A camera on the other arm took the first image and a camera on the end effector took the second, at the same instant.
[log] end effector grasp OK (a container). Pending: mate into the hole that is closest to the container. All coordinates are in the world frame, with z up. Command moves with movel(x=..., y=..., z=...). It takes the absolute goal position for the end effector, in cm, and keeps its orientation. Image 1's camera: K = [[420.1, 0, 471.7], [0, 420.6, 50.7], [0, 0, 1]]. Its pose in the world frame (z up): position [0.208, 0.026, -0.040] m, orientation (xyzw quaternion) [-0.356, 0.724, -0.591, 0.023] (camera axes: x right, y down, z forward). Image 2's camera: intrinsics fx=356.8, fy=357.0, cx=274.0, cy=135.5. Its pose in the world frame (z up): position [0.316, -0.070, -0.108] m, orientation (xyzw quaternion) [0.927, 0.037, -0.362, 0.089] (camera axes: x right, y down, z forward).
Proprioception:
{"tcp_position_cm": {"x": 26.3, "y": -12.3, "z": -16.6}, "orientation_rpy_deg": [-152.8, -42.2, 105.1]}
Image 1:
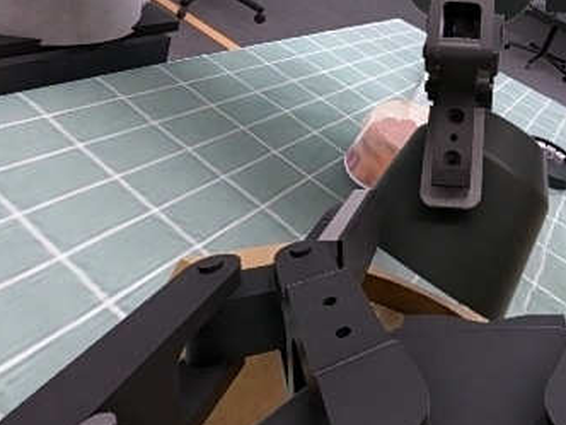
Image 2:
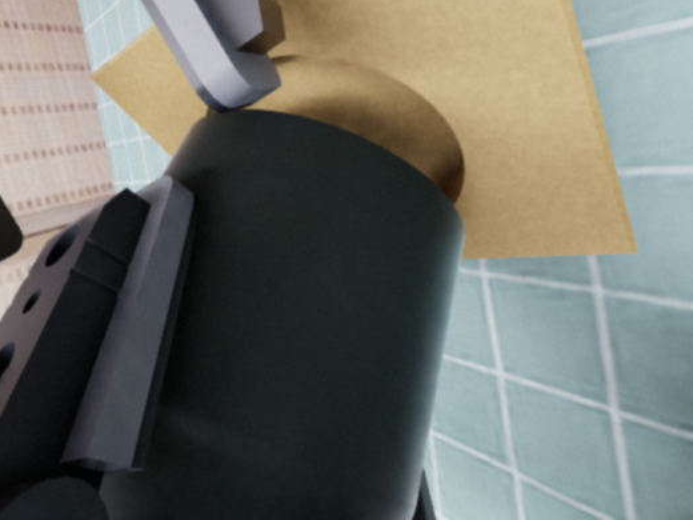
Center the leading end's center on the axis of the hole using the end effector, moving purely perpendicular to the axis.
movel(x=26.3, y=-12.4, z=-16.6)
